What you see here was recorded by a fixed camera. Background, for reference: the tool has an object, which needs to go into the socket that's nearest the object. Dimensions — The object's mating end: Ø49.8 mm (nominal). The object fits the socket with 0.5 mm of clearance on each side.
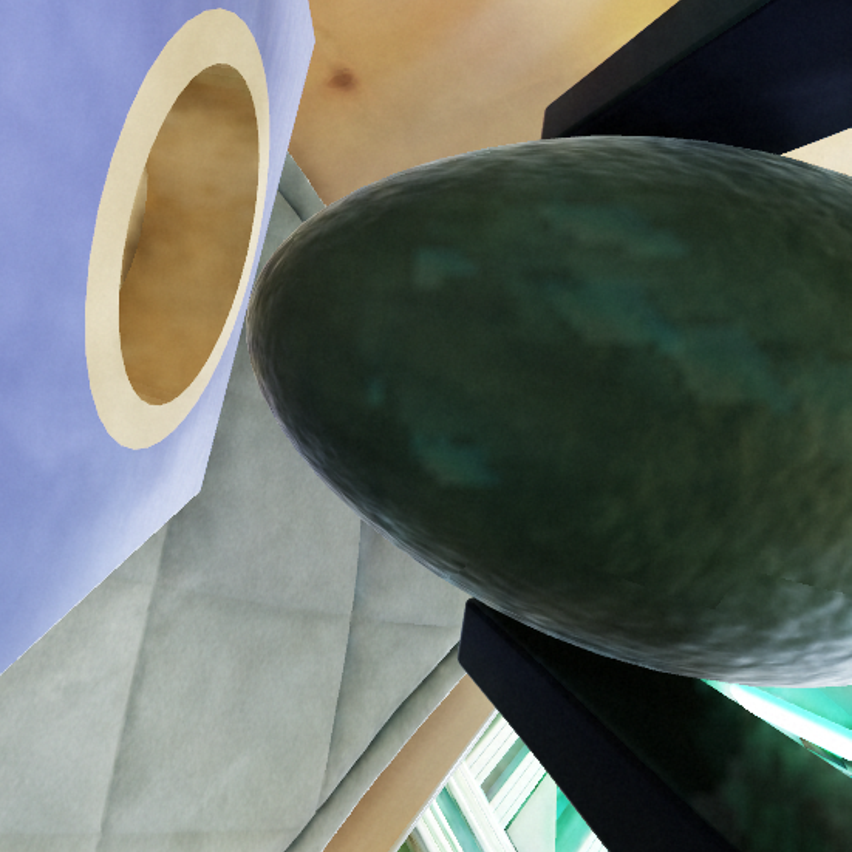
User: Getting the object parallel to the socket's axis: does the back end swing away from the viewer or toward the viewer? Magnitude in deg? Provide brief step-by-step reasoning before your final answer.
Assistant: If it were straight, the object would be seen about 77° from end-on
It's seen about 78° from end-on
Its back end leans 78 - 77 = 1° away from the viewer, so its leading end points toward the viewer
Answer: 1 degree toward
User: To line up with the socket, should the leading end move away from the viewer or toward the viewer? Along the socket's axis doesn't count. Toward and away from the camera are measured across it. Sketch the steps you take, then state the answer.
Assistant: Leading end at (251, 302), socket at (206, 243)
Gap along the axis ≈ 9.8 mm
Pushed straight in, it lands at (189, 286)
Its miss has a component of 7.0 px toward the viewer
Scale that way ≈ 2.25 px/mm
Offset = 7.0 / 2.25 = 3.1 mm
Answer: away
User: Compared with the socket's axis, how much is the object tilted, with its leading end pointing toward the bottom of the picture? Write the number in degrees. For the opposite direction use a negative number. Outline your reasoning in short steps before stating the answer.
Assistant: Leading end at (251, 302)
50 mm back along its center line: (633, 390)
If it were straight, that would be at (634, 398)
The difference has a component of 7.7 px toward the top of the picture
At about 8.06 px/mm, that's 7.7 / 8.06 = 1.0 mm
Its back end leans asin(1.0 / 50) = 1° that way, so its leading end points toward the bottom of the picture
Answer: 1
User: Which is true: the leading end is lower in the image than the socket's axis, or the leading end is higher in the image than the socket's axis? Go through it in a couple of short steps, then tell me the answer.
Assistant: Leading end at (251, 302), socket at (206, 243)
Gap along the axis ≈ 9.8 mm
Pushed straight in, it lands at (189, 286)
Its miss has a component of 46.5 px toward the bottom of the picture
Scale that way ≈ 6.61 px/mm
Offset = 46.5 / 6.61 = 7.0 mm
Answer: lower
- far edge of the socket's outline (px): (246, 258)
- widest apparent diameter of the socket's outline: 348 px
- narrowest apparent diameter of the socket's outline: 122 px
